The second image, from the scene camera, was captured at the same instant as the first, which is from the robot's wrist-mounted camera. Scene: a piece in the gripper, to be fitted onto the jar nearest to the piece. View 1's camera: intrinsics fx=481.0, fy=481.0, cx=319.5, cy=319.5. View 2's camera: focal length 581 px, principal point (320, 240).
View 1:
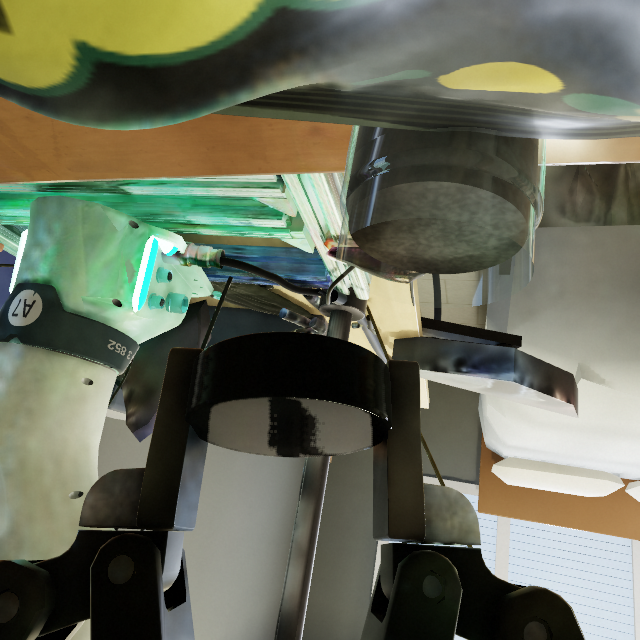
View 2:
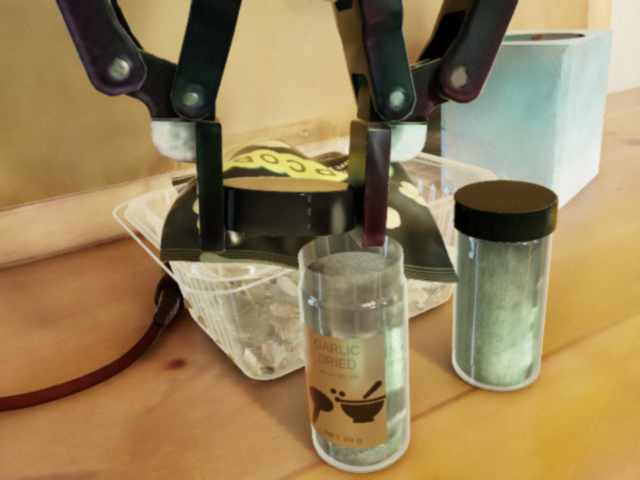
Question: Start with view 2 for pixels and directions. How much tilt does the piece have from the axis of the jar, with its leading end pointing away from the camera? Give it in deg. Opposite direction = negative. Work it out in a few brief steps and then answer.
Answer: If it were straight, the piece would be seen about 68° from end-on
It's seen about 80° from end-on
Its tail end leans 80 - 68 = 12° away from the camera, so its leading end points towards the camera
Answer: -12
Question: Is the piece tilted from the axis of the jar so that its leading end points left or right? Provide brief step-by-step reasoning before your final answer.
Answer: Leading end at (286, 223)
10 mm back along its center line: (286, 192)
If it were straight, that would be at (283, 194)
The difference has a component of 3.7 px right
At about 3.16 px/mm, that's 3.7 / 3.16 = 1.2 mm
Its tail end leans asin(1.2 / 10) = 7° that way, so its leading end points left
Answer: left
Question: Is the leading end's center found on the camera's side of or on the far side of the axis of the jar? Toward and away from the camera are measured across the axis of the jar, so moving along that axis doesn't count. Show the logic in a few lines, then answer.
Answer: View 2: leading end at (286, 223), jar at (351, 272)
View 1: leading end at (292, 377), jar at (433, 235)
Let g be the gap along the axis, d the offset away from view 2's camera, and s the offset to the right in view 2
s ≈ -21.4 mm
In view 2 it looks 16.7 mm out along the axis: 0.89 g + 0.45 d + 0.02 s = 16.7
In view 1 it looks 34.2 mm out along the axis: 0.86 g - 0.48 d + 0.18 s = 34.2
Solving: g = 31.1 mm, d = -23.5 mm
Answer: camera's side
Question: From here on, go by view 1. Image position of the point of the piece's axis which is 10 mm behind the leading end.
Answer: (290, 419)
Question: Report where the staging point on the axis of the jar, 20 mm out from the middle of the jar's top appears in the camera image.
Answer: (424, 323)
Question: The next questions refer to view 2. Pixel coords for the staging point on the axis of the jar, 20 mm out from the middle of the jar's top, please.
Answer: (348, 223)
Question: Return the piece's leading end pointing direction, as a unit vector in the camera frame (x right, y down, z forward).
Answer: [-0.04, 0.98, 0.20]
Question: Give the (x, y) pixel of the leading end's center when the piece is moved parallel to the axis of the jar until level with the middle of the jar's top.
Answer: (294, 307)
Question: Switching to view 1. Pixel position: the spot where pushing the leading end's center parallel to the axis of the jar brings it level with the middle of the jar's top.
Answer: (316, 257)
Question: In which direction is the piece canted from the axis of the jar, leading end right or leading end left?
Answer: left
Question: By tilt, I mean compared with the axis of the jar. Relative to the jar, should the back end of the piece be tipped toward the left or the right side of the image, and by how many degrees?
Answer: Toward the left side, 9 degrees
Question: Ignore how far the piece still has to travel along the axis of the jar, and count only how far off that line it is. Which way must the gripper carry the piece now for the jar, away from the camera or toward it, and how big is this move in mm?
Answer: Toward the camera, 18.3 mm.
